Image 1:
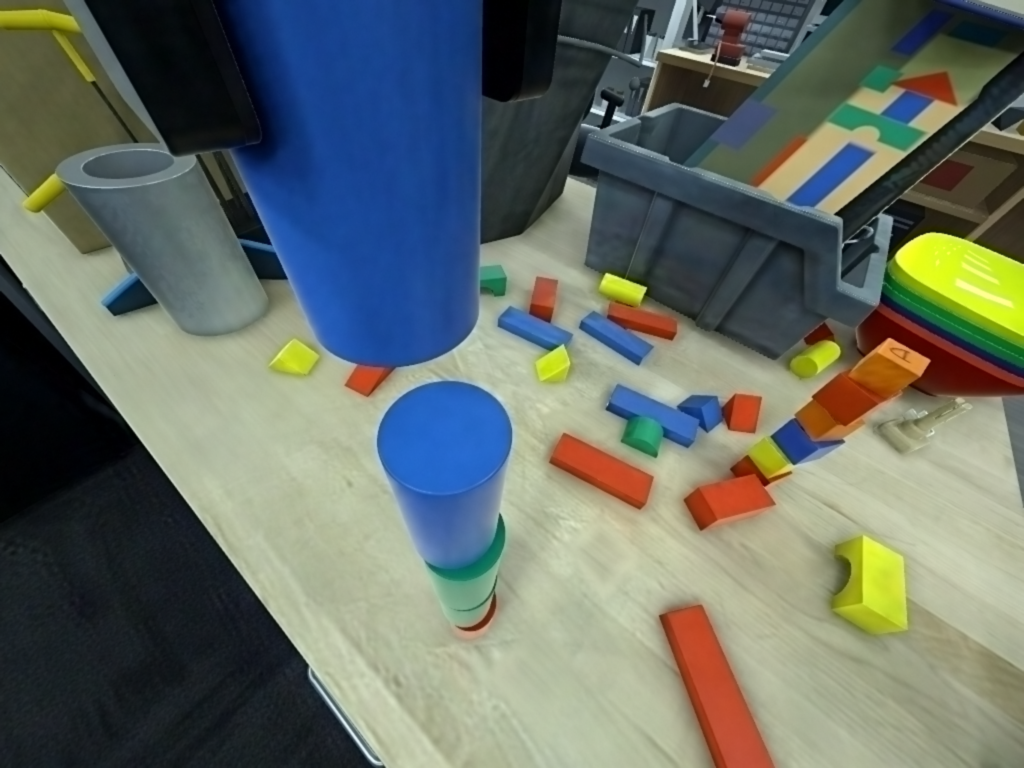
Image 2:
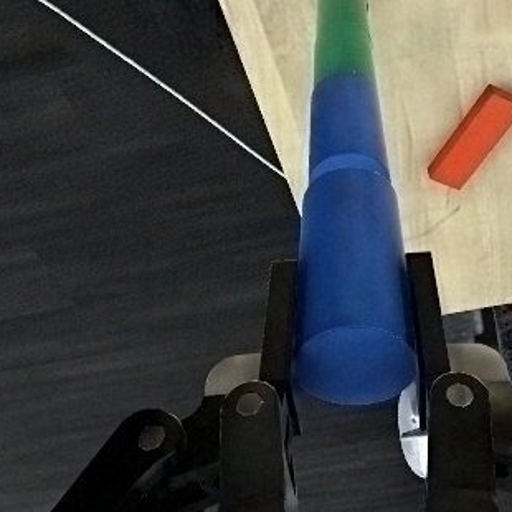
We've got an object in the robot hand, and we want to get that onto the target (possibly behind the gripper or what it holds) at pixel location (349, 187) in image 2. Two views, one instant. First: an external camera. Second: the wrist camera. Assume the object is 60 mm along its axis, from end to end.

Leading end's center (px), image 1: (398, 309)
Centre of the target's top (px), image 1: (446, 430)
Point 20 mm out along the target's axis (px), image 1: (441, 370)
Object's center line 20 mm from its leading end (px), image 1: (375, 196)
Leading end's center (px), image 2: (350, 204)
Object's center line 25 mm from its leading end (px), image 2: (352, 262)
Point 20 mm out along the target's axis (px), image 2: (352, 225)
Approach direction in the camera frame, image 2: [-0.02, -0.61, 0.79]
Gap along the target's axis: 25 mm
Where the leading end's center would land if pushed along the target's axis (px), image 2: (347, 157)
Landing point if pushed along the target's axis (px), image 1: (413, 392)

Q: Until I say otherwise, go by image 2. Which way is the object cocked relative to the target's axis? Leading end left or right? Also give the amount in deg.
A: Right, 1°

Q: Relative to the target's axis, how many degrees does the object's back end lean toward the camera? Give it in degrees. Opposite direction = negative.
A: 1

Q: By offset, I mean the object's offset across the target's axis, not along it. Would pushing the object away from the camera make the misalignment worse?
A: No

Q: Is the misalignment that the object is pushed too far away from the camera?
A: No
